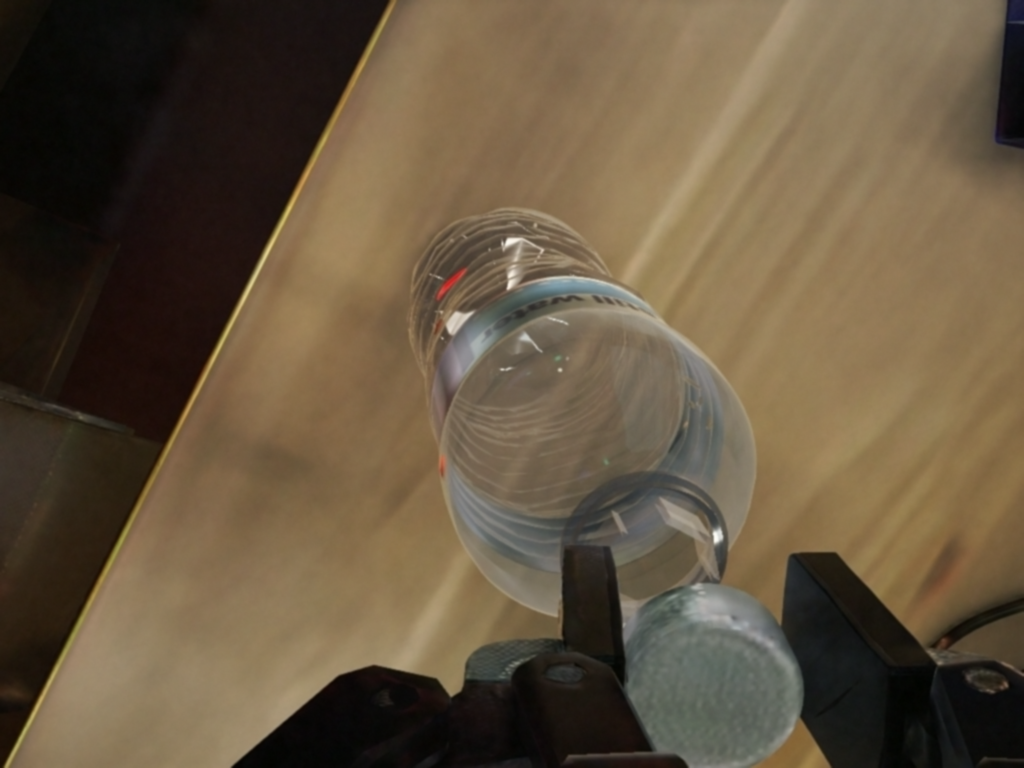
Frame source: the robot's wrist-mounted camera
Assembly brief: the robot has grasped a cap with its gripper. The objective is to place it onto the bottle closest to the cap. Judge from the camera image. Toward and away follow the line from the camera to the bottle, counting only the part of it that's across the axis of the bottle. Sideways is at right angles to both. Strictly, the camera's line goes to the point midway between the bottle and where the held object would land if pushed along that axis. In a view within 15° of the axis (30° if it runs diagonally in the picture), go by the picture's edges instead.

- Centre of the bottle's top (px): (658, 576)
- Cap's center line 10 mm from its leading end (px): (713, 702)
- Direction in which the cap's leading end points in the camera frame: [-0.03, -0.35, 0.94]
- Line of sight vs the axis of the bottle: 32°
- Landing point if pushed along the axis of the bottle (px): (663, 590)
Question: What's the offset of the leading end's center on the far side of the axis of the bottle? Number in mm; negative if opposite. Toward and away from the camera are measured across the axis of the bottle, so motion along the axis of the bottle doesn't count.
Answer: 3
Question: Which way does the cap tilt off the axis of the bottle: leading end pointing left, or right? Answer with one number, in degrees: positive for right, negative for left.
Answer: 6
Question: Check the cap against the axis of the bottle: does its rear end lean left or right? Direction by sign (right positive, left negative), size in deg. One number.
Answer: -6
